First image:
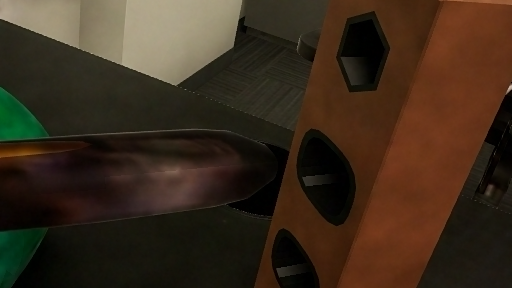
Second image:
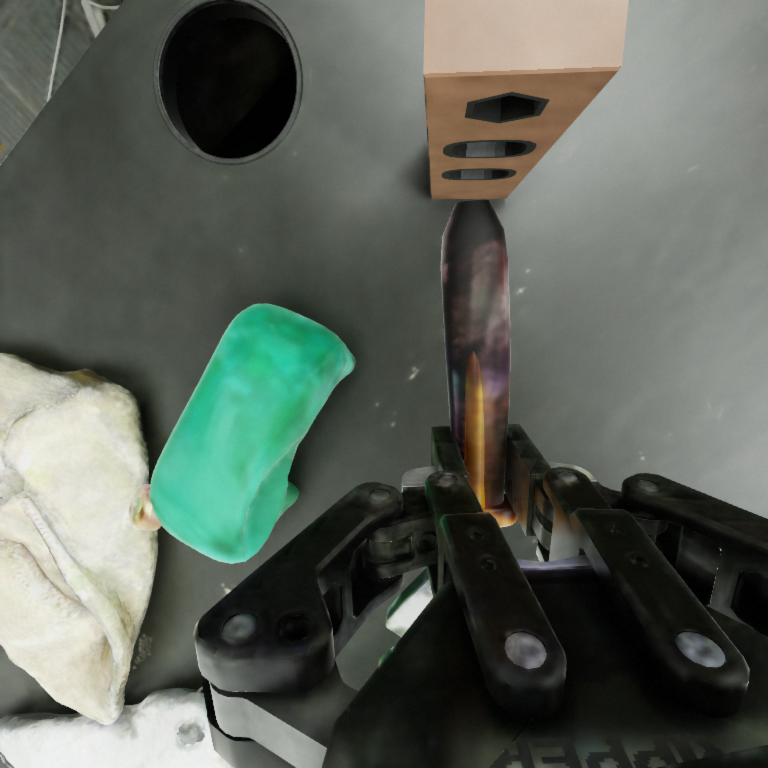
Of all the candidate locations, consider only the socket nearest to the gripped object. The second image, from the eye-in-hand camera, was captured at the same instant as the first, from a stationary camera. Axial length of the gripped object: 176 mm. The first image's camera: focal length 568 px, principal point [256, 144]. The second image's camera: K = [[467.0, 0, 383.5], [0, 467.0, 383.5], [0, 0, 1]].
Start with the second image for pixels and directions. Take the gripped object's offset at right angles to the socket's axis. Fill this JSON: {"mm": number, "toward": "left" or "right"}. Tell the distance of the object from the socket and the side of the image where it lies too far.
{"mm": 4.2, "toward": "left"}
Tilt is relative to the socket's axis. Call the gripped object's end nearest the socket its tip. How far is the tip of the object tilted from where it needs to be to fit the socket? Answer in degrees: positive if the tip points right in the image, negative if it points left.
-3°
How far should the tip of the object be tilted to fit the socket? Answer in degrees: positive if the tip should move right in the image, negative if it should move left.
+3°
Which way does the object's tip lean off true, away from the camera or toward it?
Away
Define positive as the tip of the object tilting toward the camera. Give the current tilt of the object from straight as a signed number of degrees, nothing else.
-3
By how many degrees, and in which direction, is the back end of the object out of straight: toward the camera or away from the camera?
3°, toward the camera
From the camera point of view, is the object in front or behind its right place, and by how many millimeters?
In front, 3.6 mm
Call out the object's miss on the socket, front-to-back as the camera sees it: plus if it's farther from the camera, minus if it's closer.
-3.6 mm
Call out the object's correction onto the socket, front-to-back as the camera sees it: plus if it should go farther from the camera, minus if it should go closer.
+3.6 mm
